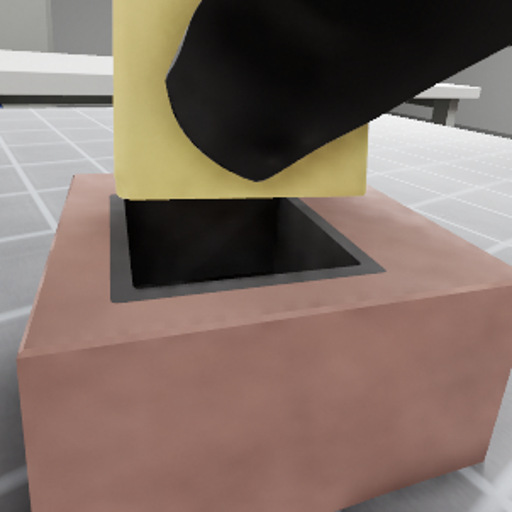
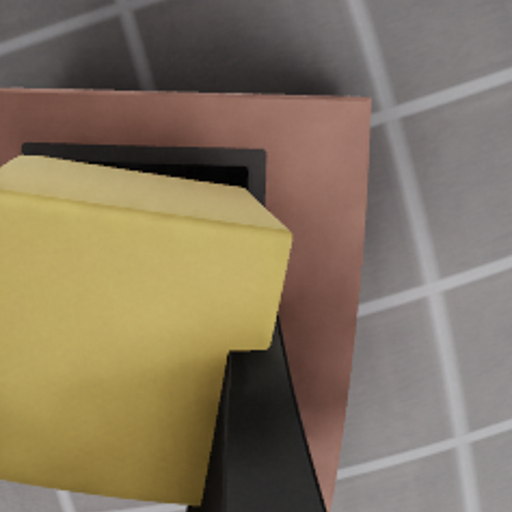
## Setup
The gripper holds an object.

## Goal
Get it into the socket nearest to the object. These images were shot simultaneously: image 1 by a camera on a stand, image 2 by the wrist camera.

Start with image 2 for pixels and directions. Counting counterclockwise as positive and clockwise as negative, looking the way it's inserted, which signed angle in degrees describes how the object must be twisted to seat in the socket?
8°
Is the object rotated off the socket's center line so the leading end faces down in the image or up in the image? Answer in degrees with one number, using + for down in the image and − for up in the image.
0
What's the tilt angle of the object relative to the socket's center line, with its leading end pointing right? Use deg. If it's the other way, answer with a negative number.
-12
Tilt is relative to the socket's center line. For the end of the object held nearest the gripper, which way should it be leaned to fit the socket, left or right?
left
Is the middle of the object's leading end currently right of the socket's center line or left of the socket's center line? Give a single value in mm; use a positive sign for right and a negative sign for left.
-1.6
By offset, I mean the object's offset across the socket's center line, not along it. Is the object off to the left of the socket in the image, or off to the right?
It's off to the left.
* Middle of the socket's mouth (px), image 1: (227, 227)
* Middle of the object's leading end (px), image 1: (231, 184)
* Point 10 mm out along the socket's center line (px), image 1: (231, 175)
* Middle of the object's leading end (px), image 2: (114, 279)
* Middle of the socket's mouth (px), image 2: (135, 269)
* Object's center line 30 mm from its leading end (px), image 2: (106, 348)
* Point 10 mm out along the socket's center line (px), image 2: (122, 284)
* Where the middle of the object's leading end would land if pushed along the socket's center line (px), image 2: (126, 266)
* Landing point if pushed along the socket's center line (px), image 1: (228, 231)
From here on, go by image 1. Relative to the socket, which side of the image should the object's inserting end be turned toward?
Left
